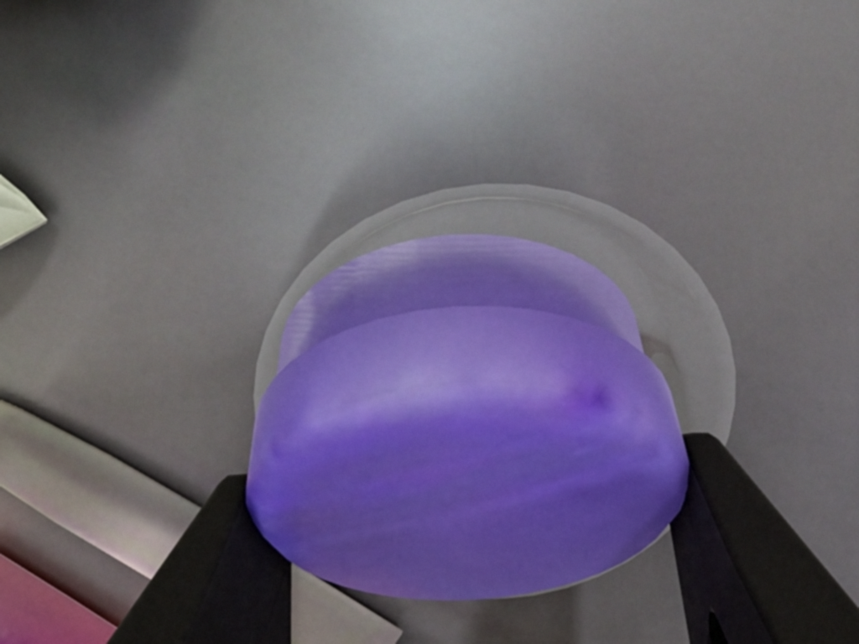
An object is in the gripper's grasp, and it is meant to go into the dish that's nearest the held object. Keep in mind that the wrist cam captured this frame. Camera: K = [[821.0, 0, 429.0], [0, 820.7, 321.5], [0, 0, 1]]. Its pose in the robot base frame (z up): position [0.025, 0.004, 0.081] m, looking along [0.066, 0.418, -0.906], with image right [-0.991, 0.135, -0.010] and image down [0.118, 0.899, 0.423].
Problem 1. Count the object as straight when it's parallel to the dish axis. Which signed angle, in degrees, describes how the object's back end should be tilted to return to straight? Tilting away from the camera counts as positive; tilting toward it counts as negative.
-25°

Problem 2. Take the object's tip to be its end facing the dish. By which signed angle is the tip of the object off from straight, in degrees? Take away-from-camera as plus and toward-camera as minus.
-25°

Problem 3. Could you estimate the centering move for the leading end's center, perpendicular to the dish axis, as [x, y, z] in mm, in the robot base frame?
[-2.9, 14.3, 0.0]

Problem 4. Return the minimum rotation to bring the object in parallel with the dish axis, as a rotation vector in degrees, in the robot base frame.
[25, -2, 0]

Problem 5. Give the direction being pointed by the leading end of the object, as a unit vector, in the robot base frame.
[-0.03, -0.42, -0.91]

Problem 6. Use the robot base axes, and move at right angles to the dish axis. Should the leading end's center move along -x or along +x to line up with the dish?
-x

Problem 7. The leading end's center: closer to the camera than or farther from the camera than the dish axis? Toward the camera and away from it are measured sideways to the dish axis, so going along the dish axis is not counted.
closer

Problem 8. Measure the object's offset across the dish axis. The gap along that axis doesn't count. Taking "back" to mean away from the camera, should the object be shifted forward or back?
back

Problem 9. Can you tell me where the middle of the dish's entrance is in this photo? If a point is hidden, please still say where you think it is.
(493, 415)

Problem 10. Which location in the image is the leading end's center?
(458, 360)

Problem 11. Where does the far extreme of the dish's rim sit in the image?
(506, 588)

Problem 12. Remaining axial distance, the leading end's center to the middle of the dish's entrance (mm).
11.3 mm

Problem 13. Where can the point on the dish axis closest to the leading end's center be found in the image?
(499, 468)

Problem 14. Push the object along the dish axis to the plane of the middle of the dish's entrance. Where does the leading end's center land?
(456, 316)

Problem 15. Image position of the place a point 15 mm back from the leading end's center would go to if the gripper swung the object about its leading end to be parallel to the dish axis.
(462, 437)
